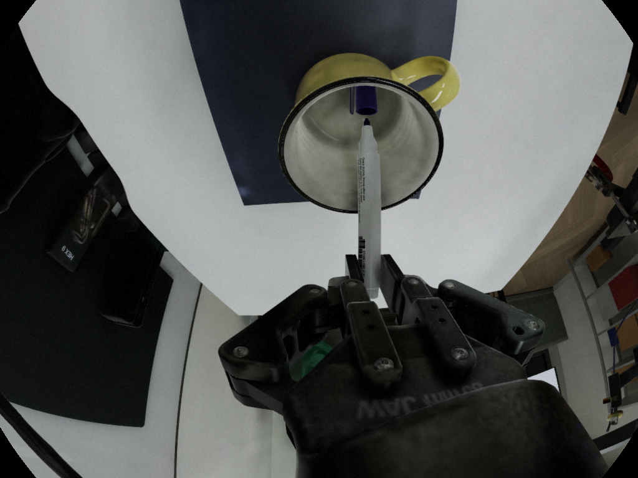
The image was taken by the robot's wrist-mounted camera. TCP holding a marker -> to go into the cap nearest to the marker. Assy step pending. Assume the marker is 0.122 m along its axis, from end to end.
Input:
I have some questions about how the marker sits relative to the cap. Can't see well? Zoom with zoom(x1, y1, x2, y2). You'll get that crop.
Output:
zoom(320, 80, 420, 180)
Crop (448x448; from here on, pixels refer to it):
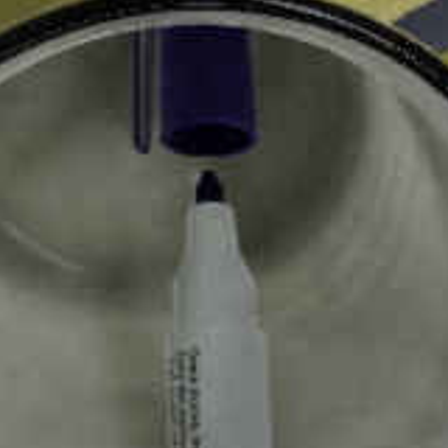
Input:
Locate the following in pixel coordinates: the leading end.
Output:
(208, 170)
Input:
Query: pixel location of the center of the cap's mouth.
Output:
(208, 140)
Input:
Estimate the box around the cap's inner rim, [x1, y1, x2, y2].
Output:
[166, 123, 251, 156]
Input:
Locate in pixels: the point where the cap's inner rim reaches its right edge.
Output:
(251, 140)
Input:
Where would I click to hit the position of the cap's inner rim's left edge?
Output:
(166, 140)
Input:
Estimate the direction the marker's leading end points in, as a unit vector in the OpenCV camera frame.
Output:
[0.01, -1.00, 0.02]
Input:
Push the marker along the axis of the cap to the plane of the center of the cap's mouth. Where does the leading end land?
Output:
(207, 144)
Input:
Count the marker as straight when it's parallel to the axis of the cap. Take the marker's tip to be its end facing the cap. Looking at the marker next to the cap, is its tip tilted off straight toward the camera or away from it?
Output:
Its tip is tilted off away from the camera.
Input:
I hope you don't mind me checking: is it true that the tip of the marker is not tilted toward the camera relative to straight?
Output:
Yes
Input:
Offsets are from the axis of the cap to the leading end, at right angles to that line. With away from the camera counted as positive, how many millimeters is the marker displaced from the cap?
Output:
2 mm
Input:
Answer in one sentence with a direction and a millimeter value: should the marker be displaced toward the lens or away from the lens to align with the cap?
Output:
It should be displaced 2 mm toward the lens.
